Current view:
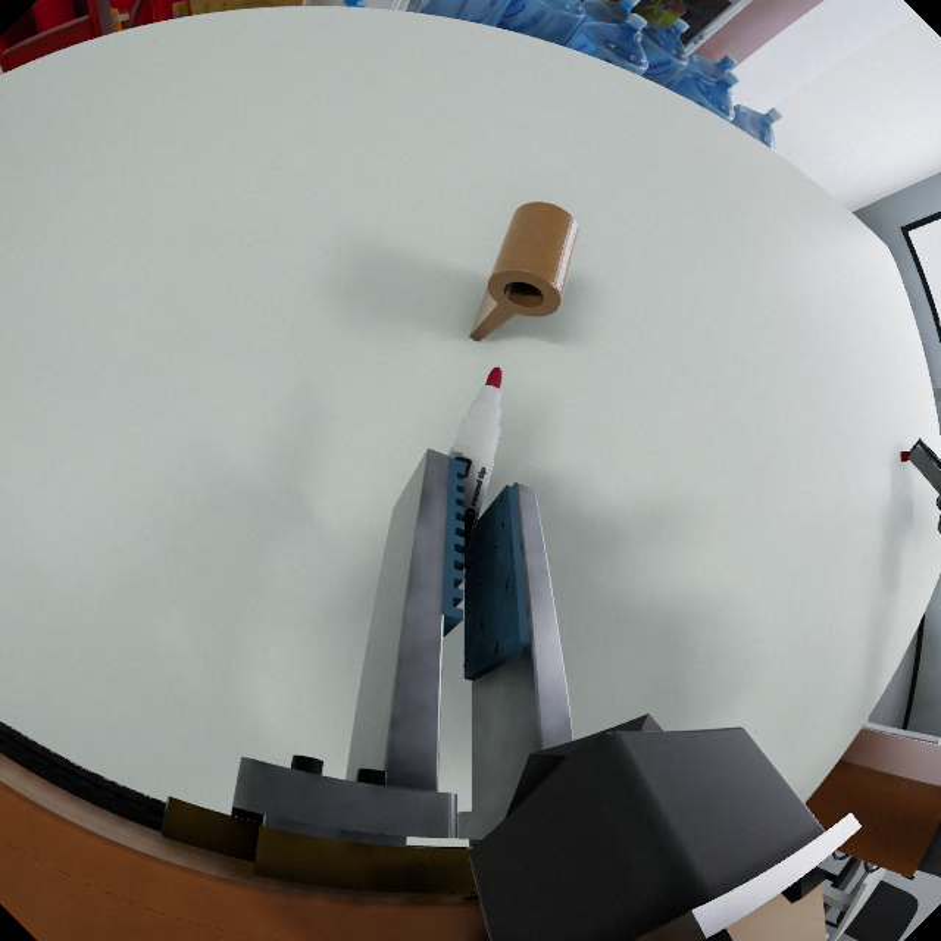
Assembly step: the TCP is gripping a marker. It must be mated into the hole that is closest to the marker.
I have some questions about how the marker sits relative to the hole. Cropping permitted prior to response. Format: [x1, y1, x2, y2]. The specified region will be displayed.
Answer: [390, 220, 660, 490]
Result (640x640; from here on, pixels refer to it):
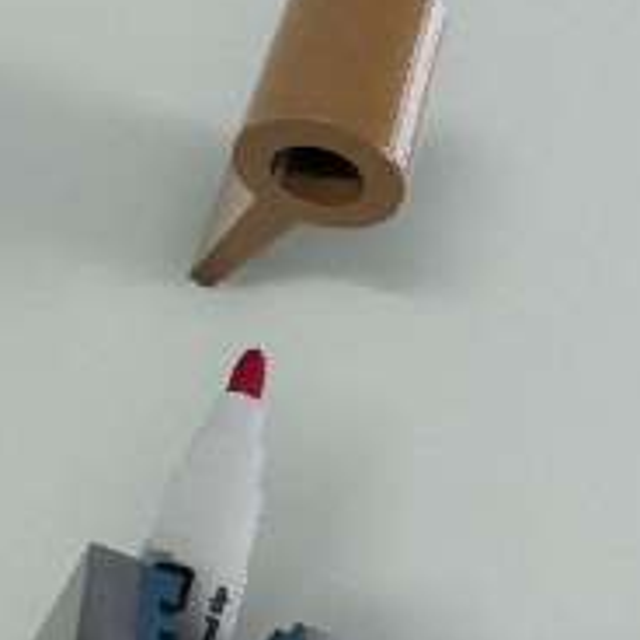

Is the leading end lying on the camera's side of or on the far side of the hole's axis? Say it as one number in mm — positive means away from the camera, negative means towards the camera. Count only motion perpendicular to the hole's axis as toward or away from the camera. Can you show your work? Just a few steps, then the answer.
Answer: Leading end at [256, 349], hole at [317, 176]
Gap along the axis ≈ 28.0 mm
Pushed straight in, it lands at [313, 168]
Its miss has a component of 7.0 px towards the camera
Scale that way ≈ 4.36 px/mm
Offset = 7.0 / 4.36 = 1.6 mm
=> -1.6

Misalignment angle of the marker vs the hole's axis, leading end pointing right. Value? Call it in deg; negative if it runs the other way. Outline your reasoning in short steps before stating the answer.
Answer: Leading end at [256, 349]
30 mm back along its center line: [186, 584]
If it were straight, that would be at [183, 585]
The difference has a component of 3.2 px right
At about 9.04 px/mm, that's 3.2 / 9.04 = 0.4 mm
Its rear end leans asin(0.4 / 30) = 1° that way, so its leading end points left
=> -1

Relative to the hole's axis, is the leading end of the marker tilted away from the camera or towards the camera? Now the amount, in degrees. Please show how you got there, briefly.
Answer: If it were straight, the marker would be seen about 64° from end-on
It's seen about 63° from end-on
Its rear end leans 64 - 63 = 1° towards the camera, so its leading end points away from the camera
=> 1° away
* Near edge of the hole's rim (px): [326, 149]
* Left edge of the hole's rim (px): [270, 162]
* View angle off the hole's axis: 54°
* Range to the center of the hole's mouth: 14.1 cm
